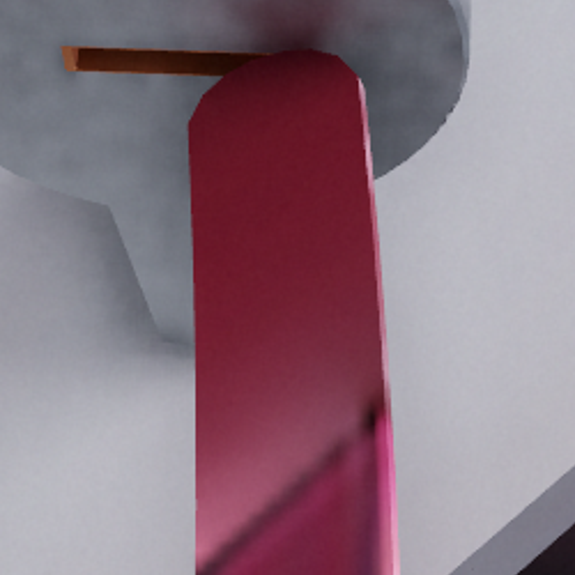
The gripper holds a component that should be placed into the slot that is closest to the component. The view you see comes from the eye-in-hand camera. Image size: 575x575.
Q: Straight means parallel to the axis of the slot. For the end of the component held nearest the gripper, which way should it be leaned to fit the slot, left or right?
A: left
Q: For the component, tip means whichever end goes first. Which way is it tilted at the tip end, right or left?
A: left
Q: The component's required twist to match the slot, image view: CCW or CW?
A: CW
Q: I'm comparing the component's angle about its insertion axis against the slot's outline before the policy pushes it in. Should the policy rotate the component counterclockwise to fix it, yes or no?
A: No.
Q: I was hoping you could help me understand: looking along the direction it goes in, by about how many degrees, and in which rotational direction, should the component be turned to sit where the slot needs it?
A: 19° clockwise
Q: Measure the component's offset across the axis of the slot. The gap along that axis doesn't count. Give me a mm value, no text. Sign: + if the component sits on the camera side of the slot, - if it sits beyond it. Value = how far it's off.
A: 2.4
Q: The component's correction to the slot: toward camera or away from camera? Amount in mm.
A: Away from camera, 2.4 mm.
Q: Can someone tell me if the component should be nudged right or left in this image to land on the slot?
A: It should be nudged left.
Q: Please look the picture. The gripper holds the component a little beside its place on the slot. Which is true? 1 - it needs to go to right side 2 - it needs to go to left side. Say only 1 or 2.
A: 2
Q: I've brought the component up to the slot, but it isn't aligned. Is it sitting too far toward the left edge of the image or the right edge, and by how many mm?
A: The right edge, 8.9 mm
